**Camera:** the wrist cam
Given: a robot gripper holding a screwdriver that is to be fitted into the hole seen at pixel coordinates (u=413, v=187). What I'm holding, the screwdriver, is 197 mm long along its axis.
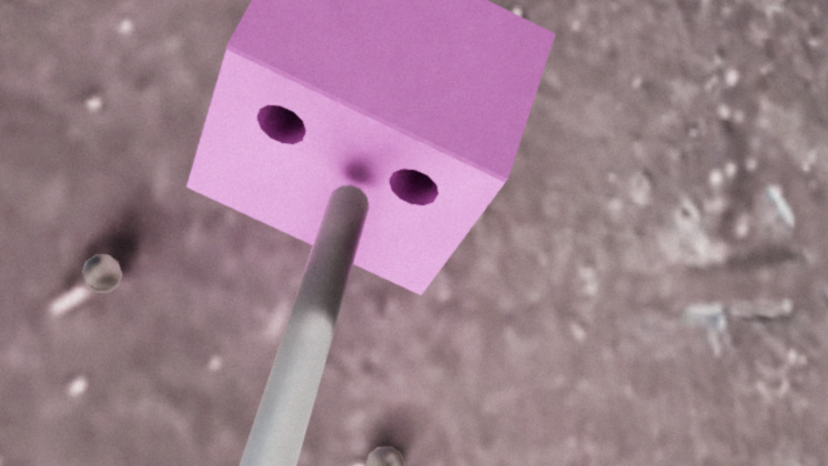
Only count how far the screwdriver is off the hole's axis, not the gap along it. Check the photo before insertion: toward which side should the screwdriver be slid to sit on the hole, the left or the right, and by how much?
The right, 7.0 mm
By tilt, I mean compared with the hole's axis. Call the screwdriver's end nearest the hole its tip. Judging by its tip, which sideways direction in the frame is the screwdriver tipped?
Left
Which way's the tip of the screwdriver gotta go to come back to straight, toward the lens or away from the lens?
Toward
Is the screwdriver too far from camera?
Yes
